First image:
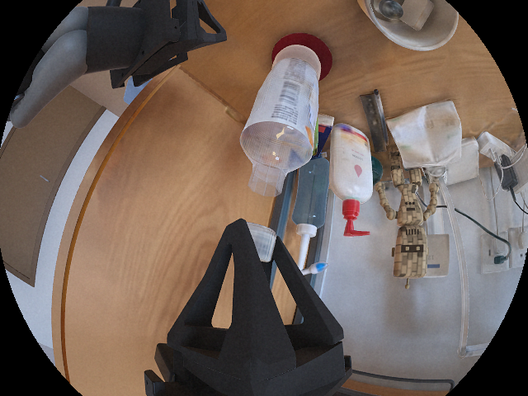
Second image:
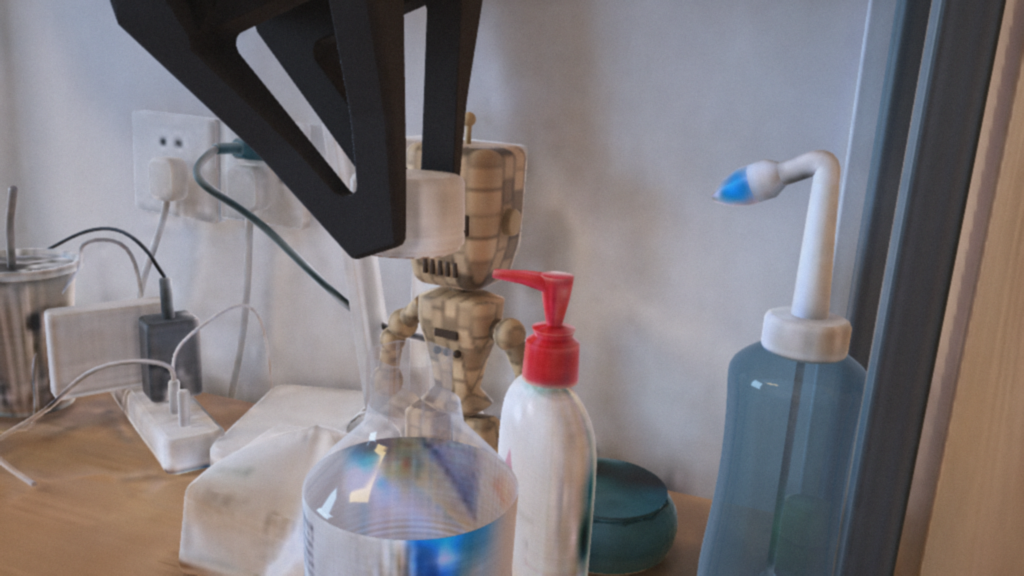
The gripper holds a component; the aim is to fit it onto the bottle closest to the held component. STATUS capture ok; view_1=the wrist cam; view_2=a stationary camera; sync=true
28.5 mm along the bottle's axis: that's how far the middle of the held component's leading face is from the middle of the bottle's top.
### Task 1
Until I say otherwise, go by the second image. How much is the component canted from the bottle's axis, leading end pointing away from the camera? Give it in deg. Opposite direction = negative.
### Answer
-1
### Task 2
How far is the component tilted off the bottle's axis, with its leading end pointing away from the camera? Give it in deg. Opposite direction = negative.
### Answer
-1
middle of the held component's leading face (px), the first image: (254, 228)
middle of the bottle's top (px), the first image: (264, 189)
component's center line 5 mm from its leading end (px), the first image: (252, 235)
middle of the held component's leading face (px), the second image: (407, 249)
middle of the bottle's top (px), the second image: (410, 353)
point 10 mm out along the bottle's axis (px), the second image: (411, 318)
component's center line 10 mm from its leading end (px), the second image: (407, 210)
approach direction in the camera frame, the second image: [-0.06, 0.97, 0.25]
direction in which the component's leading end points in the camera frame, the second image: [-0.04, 0.97, 0.23]
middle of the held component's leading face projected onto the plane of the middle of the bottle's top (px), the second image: (404, 353)
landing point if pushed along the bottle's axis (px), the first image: (265, 188)
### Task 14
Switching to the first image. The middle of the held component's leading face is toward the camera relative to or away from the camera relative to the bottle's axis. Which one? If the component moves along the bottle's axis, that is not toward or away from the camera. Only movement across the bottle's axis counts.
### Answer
toward
